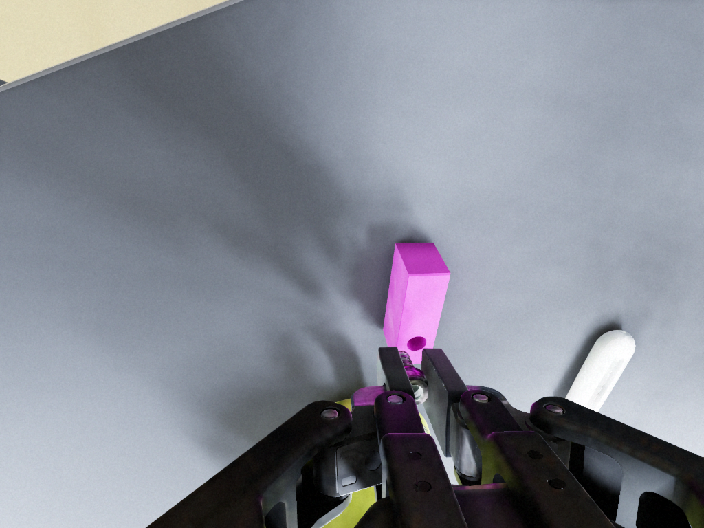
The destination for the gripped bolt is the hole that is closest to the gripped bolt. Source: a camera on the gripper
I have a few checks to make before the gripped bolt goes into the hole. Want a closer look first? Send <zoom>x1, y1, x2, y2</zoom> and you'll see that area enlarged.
<zoom>350, 300, 450, 400</zoom>
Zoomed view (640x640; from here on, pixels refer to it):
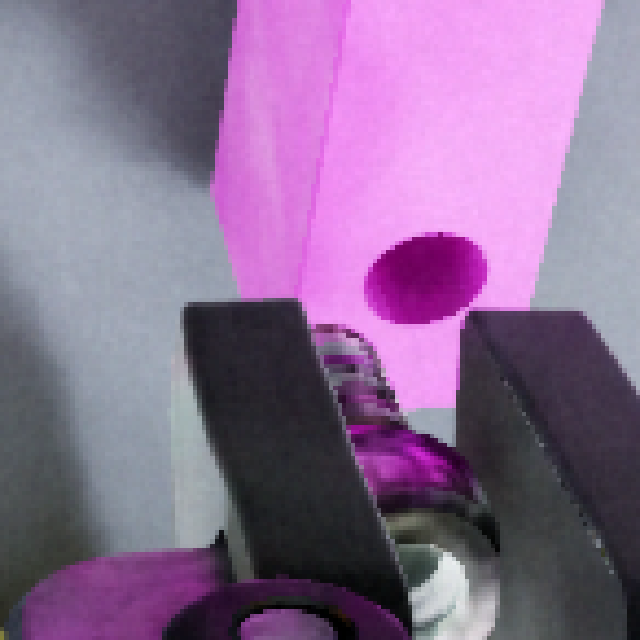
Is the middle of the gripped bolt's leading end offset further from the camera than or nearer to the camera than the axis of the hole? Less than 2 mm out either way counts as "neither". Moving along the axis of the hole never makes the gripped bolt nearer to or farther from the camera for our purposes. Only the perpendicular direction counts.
neither
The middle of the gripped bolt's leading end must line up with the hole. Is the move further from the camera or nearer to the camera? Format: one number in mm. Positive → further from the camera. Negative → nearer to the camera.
-0.2
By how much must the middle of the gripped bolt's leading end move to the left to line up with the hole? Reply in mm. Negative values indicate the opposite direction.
-8.5
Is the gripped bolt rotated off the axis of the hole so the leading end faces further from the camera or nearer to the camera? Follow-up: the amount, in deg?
further, 17°
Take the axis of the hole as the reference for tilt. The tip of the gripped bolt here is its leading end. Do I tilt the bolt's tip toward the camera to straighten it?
Yes.
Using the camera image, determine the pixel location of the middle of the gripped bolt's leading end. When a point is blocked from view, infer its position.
[322, 377]
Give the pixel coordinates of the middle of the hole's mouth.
[425, 279]
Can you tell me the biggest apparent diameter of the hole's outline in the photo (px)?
129 px
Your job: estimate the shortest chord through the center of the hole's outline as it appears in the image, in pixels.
88 px
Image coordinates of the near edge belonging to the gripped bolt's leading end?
[304, 327]
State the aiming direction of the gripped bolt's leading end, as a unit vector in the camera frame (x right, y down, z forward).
[-0.09, -0.30, 0.95]
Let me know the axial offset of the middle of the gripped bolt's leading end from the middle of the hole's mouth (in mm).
5.1 mm
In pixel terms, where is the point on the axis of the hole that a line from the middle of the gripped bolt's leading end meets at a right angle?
[446, 336]
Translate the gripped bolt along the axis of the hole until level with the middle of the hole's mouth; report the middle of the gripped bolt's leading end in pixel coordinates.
[305, 320]
